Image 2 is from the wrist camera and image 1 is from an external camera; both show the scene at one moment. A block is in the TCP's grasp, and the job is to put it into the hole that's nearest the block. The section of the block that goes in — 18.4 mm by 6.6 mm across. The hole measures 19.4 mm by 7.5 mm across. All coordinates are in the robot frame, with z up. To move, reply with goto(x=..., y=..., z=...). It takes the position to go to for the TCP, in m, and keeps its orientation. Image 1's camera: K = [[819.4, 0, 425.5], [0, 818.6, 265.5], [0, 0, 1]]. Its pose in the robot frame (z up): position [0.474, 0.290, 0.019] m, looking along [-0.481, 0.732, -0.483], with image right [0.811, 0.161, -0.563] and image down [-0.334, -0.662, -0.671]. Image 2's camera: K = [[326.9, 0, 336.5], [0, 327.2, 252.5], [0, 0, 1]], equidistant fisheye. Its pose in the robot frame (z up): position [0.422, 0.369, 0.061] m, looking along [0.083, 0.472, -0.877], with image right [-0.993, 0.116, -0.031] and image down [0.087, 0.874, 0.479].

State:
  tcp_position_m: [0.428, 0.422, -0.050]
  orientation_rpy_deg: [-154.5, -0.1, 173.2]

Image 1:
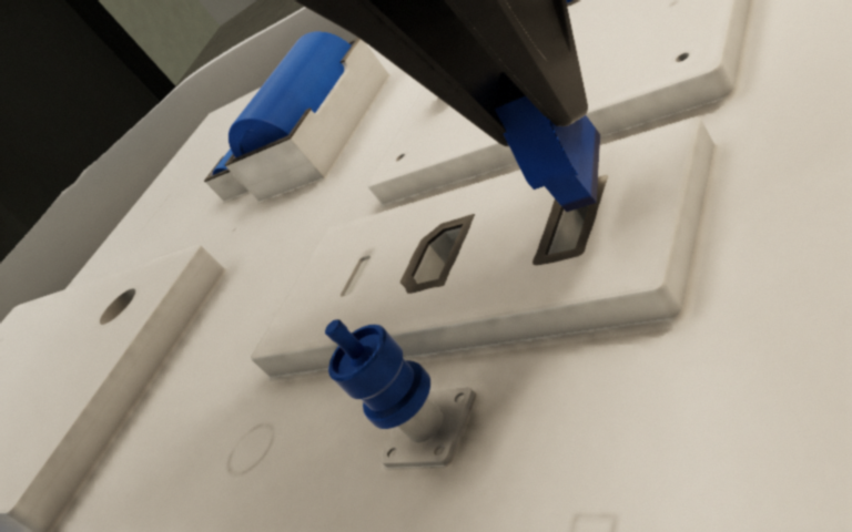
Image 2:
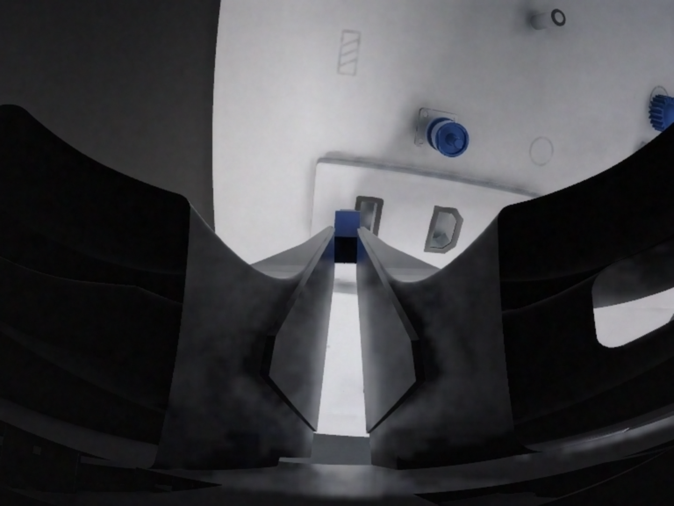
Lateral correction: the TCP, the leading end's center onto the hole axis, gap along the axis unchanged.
goto(x=0.420, y=0.423, z=-0.050)
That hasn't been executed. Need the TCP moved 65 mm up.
goto(x=0.428, y=0.422, z=0.015)
